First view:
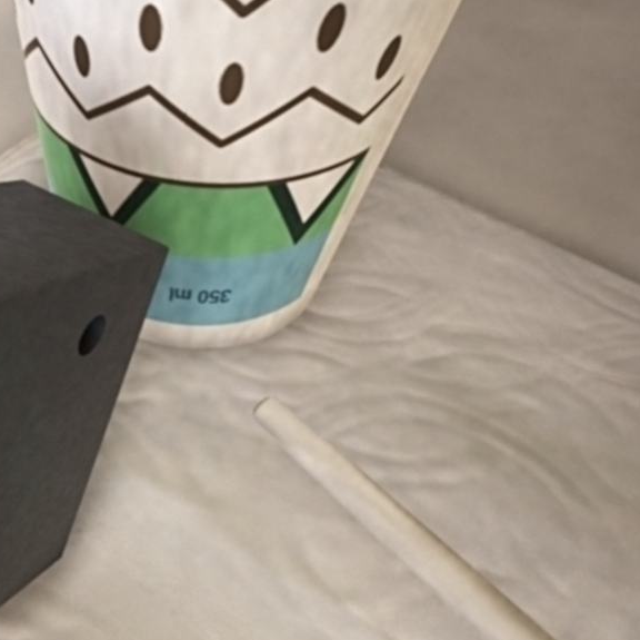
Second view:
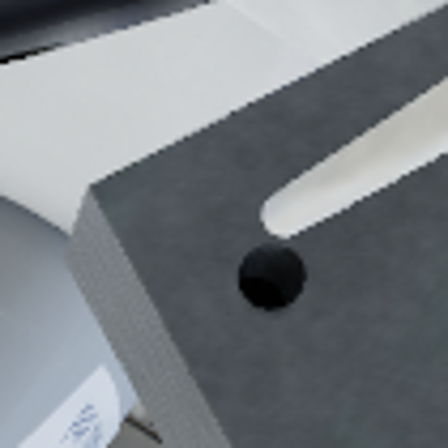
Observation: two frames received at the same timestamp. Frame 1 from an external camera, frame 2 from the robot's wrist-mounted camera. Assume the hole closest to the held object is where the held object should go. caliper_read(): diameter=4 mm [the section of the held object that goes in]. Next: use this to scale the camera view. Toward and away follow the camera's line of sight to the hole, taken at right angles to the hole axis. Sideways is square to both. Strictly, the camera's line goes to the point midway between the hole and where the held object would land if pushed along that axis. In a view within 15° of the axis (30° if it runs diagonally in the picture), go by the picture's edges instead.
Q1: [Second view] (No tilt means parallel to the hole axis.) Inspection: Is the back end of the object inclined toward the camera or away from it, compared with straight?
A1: The back end is inclined 5.8° away from the camera.
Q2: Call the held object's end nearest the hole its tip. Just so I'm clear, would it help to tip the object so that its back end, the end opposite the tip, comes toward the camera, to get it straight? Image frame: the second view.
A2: Yes
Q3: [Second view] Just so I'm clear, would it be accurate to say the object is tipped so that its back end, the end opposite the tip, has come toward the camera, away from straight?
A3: No
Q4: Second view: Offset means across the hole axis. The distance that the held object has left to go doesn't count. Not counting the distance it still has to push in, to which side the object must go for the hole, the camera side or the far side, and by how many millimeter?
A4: To the far side, 1.7 mm.
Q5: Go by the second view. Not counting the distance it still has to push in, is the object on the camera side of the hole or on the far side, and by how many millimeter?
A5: On the camera side, 1.7 mm.
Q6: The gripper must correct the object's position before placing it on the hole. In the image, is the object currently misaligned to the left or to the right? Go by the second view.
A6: To the left
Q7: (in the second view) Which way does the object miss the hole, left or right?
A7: left
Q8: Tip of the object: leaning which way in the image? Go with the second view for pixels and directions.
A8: Left
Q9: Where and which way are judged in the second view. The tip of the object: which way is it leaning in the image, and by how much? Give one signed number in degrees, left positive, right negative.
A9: 12.8°
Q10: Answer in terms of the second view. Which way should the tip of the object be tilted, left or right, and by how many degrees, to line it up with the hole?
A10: Right, 12.8 degrees
